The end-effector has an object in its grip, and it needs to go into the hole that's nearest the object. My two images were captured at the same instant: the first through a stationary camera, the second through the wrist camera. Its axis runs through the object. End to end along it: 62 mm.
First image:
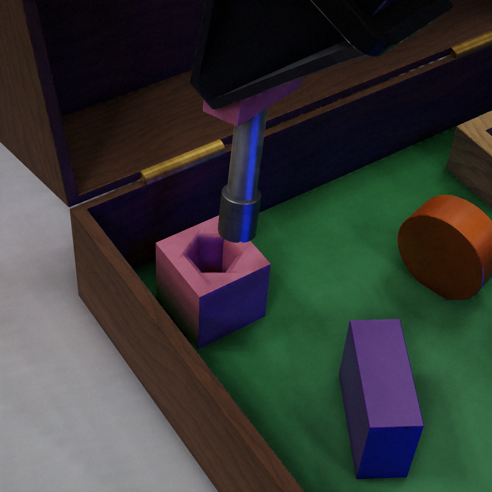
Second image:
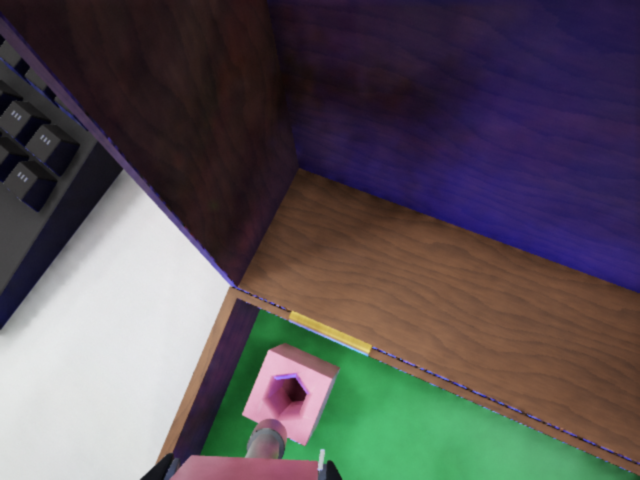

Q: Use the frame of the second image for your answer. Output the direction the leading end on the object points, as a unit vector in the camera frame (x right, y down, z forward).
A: [-0.02, 0.18, 0.98]

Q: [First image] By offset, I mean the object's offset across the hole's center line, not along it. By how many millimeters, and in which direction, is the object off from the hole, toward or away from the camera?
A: 6.2 mm toward the camera

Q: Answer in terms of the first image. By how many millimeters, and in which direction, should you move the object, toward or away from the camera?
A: 6.2 mm away from the camera

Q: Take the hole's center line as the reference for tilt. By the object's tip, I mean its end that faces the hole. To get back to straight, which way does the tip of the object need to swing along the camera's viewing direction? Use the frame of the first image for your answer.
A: Away from the camera

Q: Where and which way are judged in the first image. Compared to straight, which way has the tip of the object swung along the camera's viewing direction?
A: Toward the camera

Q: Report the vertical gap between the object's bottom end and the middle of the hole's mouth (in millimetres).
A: 16.5 mm

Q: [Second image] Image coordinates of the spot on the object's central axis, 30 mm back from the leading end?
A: [259, 465]

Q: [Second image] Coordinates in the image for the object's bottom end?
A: [269, 436]

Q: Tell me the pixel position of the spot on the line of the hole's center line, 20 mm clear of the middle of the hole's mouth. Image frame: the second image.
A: [272, 411]

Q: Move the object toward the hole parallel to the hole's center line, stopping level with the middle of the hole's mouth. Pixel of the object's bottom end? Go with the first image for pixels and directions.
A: [234, 269]

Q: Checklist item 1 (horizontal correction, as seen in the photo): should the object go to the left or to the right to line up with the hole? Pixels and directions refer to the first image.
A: Left

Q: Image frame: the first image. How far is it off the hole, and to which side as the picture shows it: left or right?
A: 6.8 mm to the right

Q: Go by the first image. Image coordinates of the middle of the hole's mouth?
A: [213, 253]

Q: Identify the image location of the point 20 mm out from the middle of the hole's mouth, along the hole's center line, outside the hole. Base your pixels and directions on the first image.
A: [215, 207]

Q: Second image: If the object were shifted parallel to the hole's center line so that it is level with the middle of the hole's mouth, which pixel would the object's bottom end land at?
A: [281, 422]

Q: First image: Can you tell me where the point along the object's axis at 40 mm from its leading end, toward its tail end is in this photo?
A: [251, 112]

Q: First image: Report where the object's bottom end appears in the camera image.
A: [236, 231]

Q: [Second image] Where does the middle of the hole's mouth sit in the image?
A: [286, 397]

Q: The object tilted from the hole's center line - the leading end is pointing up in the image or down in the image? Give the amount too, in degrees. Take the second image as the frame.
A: Down, 3°

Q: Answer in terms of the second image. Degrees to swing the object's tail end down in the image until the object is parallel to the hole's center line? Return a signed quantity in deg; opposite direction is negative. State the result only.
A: 3
